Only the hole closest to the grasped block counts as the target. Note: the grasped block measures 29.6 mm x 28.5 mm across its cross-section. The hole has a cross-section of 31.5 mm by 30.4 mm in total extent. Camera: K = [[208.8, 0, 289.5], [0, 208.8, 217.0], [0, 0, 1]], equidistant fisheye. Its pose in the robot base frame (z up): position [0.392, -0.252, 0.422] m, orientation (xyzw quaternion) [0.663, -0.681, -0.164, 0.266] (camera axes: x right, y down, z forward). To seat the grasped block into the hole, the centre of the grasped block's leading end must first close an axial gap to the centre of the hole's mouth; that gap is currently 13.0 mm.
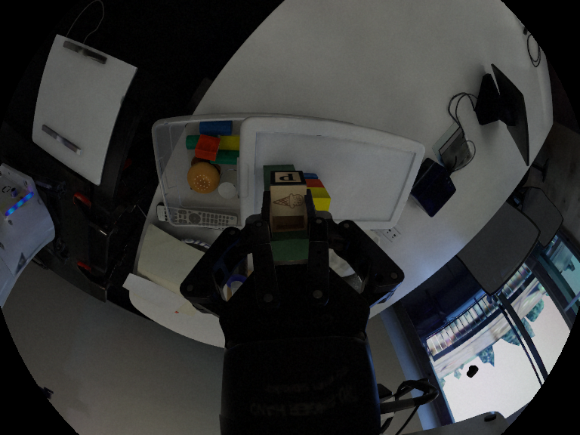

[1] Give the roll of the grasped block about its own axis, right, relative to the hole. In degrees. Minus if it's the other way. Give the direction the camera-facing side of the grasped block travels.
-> -3.7

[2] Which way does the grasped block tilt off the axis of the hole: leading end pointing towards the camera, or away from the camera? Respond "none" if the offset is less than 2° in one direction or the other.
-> none

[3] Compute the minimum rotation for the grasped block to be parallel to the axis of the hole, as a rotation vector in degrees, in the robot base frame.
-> [0, 0, 0]

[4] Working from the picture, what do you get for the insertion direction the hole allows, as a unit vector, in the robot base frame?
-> [-1.00, 0.00, 0.00]

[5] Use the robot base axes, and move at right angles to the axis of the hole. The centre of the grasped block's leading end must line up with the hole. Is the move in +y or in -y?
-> -y

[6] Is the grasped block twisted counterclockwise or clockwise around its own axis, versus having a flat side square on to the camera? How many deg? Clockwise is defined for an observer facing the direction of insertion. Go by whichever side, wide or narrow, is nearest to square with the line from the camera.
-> counterclockwise, 3.9°

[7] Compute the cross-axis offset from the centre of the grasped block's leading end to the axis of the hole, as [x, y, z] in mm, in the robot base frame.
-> [0.0, -4.0, 0.4]

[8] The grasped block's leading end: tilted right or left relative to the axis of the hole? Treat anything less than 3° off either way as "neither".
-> neither
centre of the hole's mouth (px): (291, 218)
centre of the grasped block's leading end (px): (287, 207)
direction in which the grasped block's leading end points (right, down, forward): [-0.02, 0.81, 0.58]
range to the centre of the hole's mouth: 20.0 cm
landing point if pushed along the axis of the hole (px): (287, 218)
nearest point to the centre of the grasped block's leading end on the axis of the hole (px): (291, 207)
